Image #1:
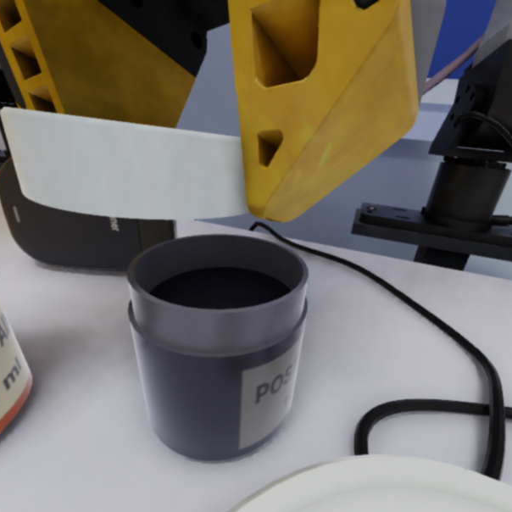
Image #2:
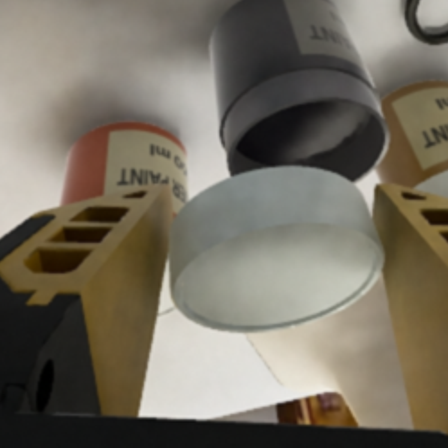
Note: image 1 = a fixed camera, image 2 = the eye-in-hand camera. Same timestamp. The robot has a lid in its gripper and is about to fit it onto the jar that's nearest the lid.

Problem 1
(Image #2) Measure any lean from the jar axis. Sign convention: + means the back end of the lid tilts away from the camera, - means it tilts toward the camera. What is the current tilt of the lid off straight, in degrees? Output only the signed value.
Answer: -2
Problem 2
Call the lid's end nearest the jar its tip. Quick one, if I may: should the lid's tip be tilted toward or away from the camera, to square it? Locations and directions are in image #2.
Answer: Toward
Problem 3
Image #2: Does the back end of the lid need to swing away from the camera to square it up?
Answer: Yes
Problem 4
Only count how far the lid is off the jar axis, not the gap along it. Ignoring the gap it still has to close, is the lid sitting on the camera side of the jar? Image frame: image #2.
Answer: No
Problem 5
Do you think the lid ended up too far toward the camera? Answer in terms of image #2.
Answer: No
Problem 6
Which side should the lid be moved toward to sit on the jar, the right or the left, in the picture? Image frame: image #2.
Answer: right
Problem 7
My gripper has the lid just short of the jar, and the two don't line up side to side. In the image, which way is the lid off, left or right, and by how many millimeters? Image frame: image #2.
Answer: Left, 15.6 mm
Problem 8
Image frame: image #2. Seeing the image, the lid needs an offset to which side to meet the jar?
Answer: The right
